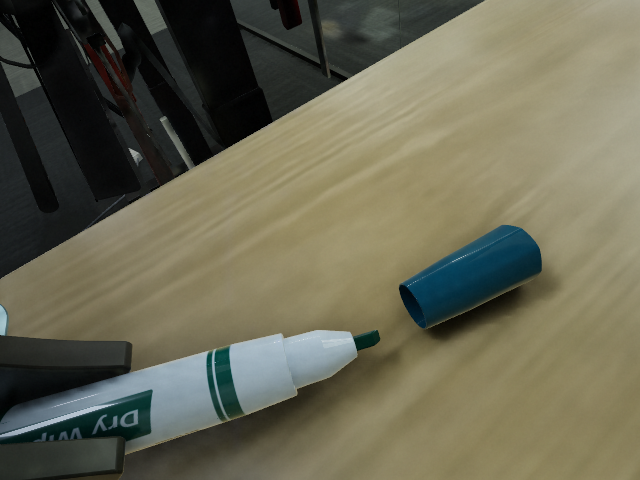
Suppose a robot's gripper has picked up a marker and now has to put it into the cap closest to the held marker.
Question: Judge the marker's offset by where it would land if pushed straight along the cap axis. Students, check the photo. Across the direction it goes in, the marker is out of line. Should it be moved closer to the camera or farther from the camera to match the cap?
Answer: Farther

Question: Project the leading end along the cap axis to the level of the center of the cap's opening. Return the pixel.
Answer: (419, 314)

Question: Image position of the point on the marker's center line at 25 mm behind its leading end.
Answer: (287, 363)

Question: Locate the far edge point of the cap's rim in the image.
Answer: (406, 309)

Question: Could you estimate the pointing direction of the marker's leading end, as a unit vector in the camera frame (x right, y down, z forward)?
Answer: [0.96, -0.26, 0.10]

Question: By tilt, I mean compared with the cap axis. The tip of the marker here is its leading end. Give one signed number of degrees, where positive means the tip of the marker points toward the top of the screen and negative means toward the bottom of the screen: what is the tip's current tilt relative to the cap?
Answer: -10

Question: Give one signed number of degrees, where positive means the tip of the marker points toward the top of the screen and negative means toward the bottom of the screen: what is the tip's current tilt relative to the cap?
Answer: -10

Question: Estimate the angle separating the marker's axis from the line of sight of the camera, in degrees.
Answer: 79

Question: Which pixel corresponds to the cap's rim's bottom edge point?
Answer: (424, 328)

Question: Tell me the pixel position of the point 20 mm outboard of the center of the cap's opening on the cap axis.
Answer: (347, 339)

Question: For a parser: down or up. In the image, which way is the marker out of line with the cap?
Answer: down

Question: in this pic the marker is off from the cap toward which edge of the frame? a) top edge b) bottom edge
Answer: b

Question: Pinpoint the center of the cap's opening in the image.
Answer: (412, 306)
